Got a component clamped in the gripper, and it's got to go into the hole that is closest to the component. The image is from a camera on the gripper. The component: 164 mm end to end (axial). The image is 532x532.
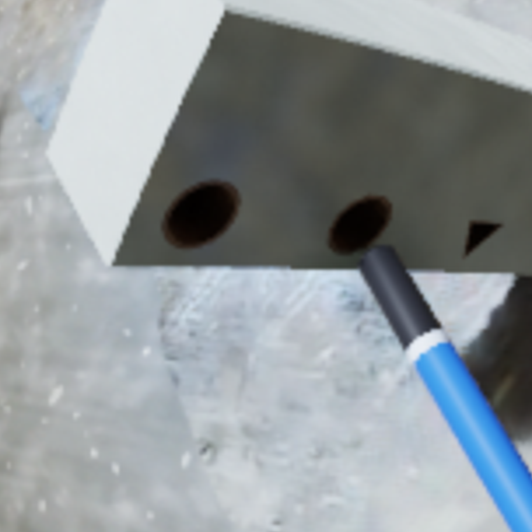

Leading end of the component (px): (372, 253)
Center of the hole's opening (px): (360, 225)
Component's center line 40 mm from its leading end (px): (486, 443)
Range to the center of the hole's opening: 16.0 cm
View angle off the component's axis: 61 degrees
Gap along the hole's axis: 2.0 mm
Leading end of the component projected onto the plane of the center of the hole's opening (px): (366, 246)
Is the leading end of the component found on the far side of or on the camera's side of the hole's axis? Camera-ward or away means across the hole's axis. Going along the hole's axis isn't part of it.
Far side
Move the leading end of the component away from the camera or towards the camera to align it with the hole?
Towards
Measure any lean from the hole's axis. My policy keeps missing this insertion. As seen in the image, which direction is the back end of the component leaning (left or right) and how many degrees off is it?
Left, 8 degrees
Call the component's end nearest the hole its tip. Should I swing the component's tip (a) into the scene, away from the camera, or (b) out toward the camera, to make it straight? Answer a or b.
a
